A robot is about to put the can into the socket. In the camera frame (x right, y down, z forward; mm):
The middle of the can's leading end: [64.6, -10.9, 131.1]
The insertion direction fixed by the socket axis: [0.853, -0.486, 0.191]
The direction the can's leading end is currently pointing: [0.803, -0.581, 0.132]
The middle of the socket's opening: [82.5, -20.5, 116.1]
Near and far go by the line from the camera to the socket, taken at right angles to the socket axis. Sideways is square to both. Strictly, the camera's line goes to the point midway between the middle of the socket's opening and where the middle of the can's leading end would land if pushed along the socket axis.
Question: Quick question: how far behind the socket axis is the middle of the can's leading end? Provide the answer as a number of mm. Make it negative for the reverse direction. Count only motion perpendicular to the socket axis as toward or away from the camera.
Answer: 18.1
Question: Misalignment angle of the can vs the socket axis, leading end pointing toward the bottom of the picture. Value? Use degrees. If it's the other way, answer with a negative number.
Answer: -5
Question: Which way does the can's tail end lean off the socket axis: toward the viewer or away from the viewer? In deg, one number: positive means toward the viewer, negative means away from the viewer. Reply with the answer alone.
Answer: -5
